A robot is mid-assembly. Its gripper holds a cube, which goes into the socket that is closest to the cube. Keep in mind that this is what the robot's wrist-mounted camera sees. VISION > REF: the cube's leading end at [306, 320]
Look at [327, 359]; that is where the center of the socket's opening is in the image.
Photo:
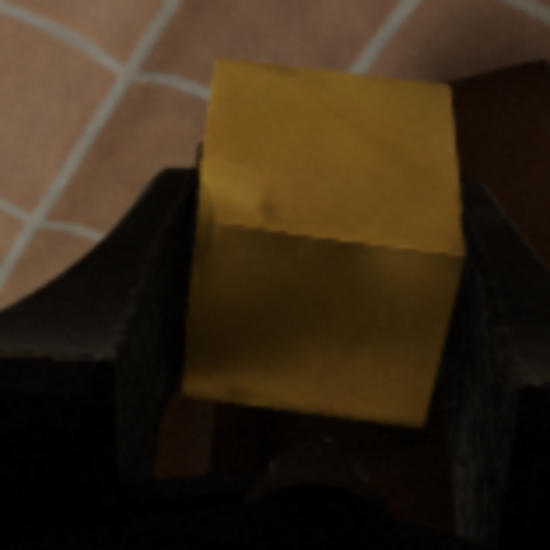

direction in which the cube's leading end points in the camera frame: [-0.07, 0.79, 0.61]
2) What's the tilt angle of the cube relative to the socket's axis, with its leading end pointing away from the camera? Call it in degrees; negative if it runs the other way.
10
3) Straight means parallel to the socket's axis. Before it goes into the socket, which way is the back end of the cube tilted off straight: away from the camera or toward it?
The back end is tilted 10° toward the camera.
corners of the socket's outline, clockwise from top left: [226, 292], [436, 248], [450, 440], [207, 480]
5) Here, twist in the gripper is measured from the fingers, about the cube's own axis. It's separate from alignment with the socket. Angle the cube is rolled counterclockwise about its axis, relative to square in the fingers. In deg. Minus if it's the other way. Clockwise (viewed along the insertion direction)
0
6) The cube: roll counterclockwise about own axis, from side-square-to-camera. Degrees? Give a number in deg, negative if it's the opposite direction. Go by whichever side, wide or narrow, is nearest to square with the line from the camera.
6
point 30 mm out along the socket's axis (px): [259, 224]
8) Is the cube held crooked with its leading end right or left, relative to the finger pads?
left
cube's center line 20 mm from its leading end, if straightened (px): [260, 228]
